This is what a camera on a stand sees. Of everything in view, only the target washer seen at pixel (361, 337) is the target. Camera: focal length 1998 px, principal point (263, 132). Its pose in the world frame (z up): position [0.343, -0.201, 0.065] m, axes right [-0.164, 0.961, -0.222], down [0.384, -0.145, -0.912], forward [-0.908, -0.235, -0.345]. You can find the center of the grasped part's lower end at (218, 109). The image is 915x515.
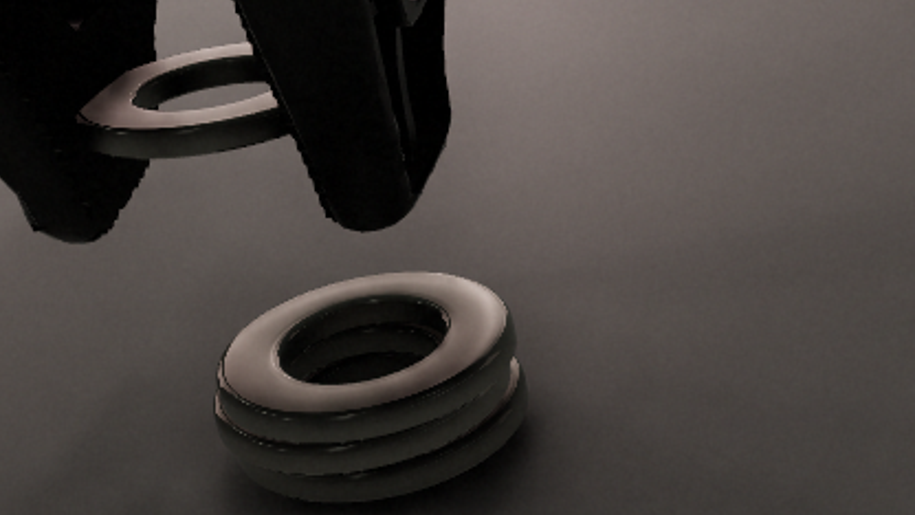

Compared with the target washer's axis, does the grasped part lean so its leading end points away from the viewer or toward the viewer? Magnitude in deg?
toward, 3.0 degrees
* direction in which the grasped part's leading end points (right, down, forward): [0.17, 0.94, 0.30]
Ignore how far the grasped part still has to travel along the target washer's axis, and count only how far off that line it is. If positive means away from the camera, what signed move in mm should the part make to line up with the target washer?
-12.1 mm
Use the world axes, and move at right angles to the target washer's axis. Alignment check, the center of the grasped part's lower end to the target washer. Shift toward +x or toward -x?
+x
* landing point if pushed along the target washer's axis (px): (262, 281)
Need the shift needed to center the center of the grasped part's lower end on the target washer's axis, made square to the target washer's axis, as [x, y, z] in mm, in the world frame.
[10.4, 8.4, 0.0]
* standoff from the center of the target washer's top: 13.2 mm
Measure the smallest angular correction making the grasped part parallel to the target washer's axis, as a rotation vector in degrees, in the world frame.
[2, 4, 0]
